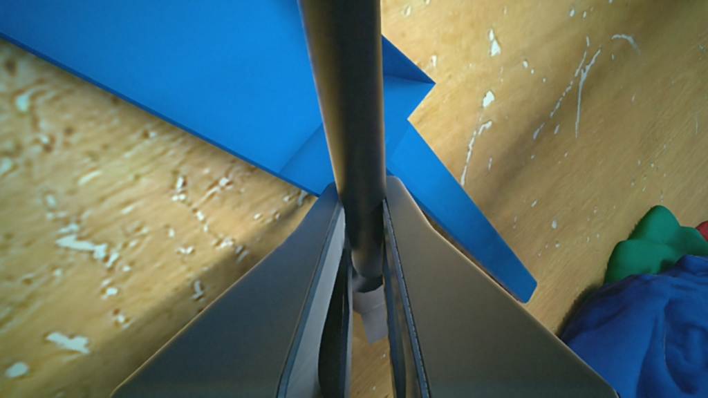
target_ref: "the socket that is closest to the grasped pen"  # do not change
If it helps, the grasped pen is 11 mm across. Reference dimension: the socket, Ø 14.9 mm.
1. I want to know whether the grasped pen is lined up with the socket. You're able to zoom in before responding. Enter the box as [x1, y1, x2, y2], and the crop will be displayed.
[270, 150, 430, 310]
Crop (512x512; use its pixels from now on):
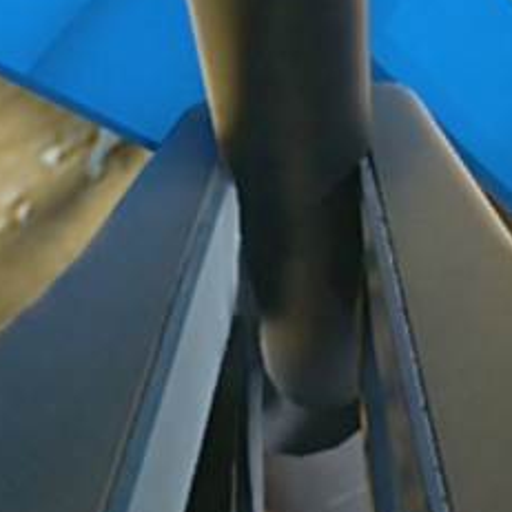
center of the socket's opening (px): [302, 391]
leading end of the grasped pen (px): [322, 360]
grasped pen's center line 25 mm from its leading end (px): [308, 246]
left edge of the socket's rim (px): [227, 407]
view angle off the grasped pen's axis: 22°
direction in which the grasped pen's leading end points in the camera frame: [0.08, 0.50, 0.86]
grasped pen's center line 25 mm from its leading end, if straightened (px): [285, 179]
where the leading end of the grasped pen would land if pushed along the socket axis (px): [324, 372]
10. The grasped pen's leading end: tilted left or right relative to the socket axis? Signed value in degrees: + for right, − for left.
-1
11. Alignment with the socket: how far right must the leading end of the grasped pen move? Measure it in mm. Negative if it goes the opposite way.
-3
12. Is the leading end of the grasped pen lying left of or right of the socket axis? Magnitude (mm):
3 mm right
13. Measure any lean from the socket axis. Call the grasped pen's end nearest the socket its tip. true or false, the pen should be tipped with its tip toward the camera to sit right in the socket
true
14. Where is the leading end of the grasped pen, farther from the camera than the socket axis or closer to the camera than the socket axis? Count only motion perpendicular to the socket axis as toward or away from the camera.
farther
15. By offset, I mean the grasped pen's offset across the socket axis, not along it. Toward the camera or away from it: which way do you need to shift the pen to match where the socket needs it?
Toward
